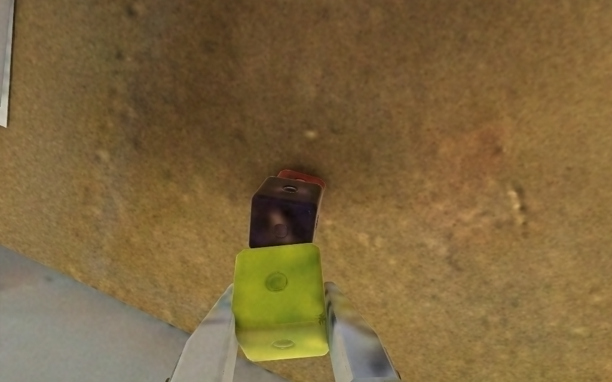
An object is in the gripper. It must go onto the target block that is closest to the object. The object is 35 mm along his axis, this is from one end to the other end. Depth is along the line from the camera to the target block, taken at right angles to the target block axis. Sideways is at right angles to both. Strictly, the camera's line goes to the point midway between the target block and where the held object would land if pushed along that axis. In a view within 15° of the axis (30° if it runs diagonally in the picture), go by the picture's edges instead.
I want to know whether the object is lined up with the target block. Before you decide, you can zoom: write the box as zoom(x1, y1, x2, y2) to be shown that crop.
zoom(240, 140, 460, 360)
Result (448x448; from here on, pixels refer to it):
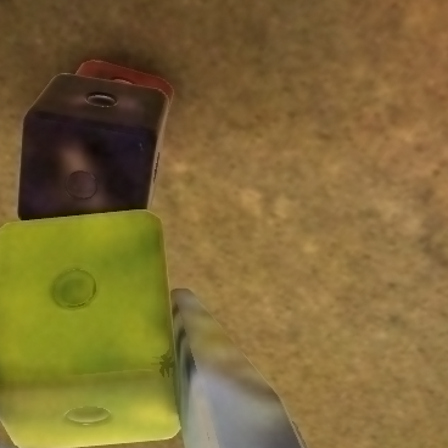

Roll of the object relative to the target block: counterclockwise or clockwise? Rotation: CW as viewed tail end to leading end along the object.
counterclockwise

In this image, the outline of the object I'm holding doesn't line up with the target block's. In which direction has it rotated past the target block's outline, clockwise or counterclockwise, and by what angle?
Counterclockwise, 11°.

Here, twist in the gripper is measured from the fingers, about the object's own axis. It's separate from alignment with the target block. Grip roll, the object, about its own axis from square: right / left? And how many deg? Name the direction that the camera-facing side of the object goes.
left, 9°

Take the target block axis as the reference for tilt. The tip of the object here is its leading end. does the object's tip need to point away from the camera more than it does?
yes

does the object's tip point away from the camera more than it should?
no

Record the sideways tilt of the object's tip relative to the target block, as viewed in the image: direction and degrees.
Left, 19°

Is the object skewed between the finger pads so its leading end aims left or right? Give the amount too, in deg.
0°

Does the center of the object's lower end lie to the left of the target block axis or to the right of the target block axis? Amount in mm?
right, 7.8 mm

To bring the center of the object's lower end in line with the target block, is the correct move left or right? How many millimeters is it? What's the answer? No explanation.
left, 7.8 mm
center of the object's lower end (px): (86, 256)
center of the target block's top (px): (81, 185)
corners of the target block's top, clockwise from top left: (22, 116), (153, 139), (137, 251), (15, 228)
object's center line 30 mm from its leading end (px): (87, 388)
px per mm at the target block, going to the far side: 3.3
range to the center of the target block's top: 19.4 cm
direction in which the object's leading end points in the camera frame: [-0.05, -0.72, 0.70]
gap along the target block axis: 31.5 mm
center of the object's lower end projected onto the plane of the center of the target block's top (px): (112, 188)
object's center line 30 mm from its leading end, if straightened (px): (51, 347)
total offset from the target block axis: 8.3 mm
